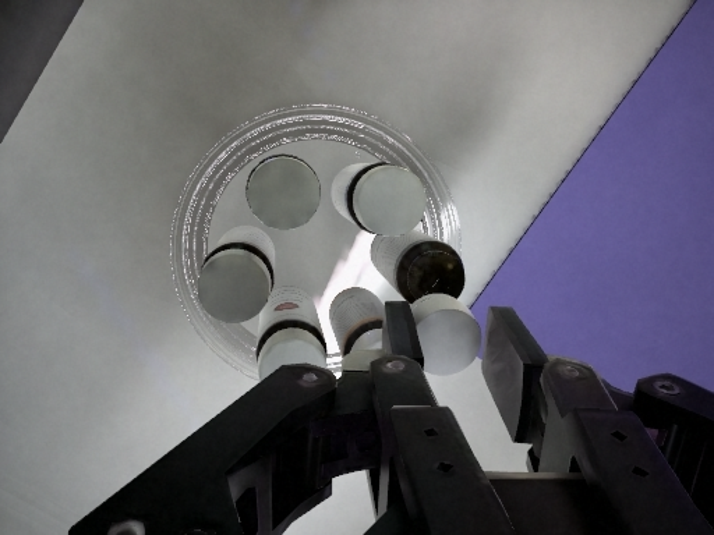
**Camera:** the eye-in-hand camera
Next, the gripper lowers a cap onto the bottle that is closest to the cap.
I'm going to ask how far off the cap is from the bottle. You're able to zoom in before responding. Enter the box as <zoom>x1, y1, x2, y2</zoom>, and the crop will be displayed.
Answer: <zoom>350, 240, 550, 440</zoom>
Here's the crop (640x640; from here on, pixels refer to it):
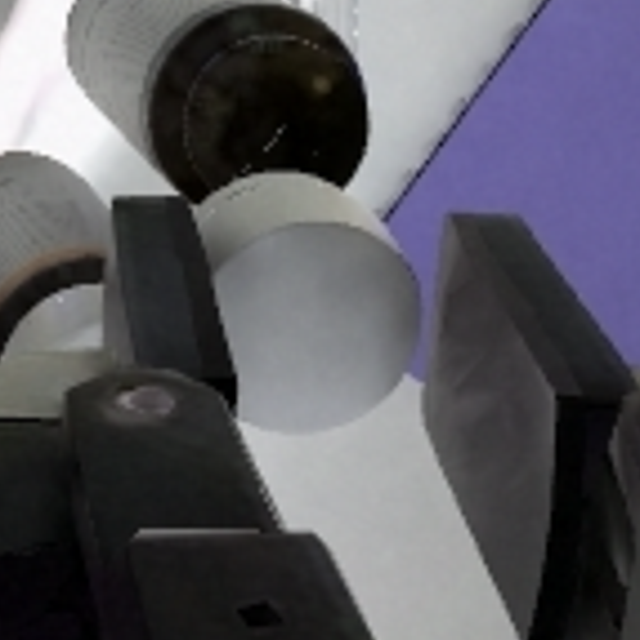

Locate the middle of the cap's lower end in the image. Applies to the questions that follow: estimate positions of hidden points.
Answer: (272, 271)

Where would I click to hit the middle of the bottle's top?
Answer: (282, 130)

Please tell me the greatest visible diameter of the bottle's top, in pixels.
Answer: 180 px

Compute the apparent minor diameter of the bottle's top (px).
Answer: 168 px

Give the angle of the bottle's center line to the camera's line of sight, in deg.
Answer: 19°

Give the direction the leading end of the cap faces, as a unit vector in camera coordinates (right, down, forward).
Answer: [-0.11, -0.30, 0.95]

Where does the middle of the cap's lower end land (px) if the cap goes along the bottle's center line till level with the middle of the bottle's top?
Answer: (239, 239)

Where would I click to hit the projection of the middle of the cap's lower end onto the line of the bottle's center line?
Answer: (318, 155)

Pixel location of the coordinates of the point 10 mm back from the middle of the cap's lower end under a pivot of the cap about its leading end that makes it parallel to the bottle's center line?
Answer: (301, 300)

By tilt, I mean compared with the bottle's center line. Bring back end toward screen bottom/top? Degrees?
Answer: Toward screen top, 8°

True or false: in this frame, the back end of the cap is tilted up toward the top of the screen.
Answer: False

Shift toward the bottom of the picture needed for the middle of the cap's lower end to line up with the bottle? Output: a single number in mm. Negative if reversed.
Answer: -11.3

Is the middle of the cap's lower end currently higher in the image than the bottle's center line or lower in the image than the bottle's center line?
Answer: Lower
